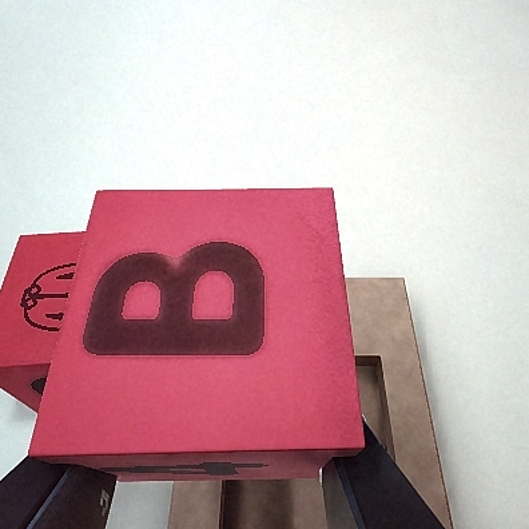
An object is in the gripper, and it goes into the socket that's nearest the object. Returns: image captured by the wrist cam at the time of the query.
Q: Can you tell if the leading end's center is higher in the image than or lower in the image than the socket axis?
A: Higher

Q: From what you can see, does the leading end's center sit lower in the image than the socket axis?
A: No

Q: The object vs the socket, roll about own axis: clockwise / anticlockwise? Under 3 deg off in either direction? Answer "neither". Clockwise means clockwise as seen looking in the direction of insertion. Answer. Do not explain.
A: neither

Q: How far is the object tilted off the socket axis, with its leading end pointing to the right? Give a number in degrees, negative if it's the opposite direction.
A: -1

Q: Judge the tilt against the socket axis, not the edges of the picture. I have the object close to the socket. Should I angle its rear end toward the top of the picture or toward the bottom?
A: Top

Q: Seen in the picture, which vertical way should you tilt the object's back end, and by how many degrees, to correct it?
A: Up, 4°

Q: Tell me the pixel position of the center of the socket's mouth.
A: (308, 437)

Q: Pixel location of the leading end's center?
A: (229, 372)

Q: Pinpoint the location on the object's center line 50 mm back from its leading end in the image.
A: (207, 295)

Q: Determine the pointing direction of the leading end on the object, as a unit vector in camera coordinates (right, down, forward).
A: [-0.01, 0.58, 0.82]

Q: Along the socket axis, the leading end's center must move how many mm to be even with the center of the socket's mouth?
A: Unclear when looking along the axis: probably 35 to 53 mm. A look from the side would help.

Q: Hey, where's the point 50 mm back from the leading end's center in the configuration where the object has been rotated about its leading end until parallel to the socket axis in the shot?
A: (205, 280)

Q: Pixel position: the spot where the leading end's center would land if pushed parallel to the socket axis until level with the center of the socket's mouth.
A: (240, 414)

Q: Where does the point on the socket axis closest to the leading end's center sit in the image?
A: (316, 399)

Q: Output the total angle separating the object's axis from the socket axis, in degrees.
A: 4 deg

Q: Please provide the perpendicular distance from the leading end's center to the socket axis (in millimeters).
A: 24.3 mm
